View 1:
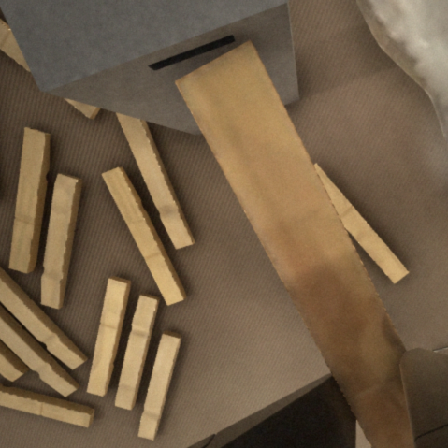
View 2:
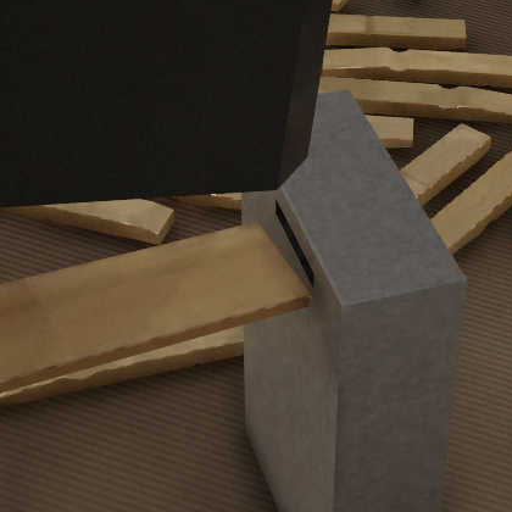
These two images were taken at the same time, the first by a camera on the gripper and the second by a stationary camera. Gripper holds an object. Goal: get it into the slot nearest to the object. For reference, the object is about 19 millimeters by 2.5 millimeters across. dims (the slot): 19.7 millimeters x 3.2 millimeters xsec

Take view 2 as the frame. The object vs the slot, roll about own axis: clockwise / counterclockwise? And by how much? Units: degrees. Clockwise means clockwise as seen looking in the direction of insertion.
3 degrees clockwise
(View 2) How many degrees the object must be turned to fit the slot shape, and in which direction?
3° counterclockwise
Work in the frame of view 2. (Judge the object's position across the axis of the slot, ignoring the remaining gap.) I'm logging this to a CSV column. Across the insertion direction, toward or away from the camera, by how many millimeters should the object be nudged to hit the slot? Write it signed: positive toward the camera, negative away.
-3
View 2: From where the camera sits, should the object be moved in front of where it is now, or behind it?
behind
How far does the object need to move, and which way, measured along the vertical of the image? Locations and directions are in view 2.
3 mm toward the top
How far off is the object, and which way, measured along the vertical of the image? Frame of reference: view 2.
3 mm toward the bottom
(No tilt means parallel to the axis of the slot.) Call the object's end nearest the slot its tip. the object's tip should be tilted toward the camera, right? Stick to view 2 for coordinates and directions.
yes
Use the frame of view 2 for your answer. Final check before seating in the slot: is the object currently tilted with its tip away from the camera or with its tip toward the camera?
It is tilted with its tip 10° away from the camera.
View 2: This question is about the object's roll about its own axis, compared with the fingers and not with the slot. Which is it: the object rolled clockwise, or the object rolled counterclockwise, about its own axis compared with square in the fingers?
Clockwise
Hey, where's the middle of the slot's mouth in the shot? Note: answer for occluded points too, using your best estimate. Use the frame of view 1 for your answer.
[192, 53]
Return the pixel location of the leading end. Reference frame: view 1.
[214, 63]
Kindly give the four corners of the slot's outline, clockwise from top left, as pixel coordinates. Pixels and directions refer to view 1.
[146, 65], [232, 34], [236, 41], [154, 70]
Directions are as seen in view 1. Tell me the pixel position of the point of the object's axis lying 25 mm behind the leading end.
[267, 166]
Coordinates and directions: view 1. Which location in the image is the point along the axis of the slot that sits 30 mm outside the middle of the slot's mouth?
[240, 185]
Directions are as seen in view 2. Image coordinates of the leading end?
[282, 263]
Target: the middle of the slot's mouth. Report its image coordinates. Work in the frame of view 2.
[294, 242]
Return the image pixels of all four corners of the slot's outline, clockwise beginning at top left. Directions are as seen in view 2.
[275, 198], [314, 273], [313, 288], [275, 213]
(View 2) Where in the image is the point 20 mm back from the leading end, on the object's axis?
[163, 294]
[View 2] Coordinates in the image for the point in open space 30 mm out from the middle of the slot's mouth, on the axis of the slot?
[105, 279]
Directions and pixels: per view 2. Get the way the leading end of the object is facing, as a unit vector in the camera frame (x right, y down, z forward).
[0.83, -0.24, 0.51]
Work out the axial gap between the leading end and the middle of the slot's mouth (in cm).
0.3
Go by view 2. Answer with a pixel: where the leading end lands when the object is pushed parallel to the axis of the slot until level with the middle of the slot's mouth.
[301, 259]
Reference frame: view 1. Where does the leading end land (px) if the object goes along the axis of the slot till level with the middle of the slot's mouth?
[209, 48]
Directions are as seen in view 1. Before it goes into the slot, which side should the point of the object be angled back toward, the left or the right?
It should be angled back toward the right.
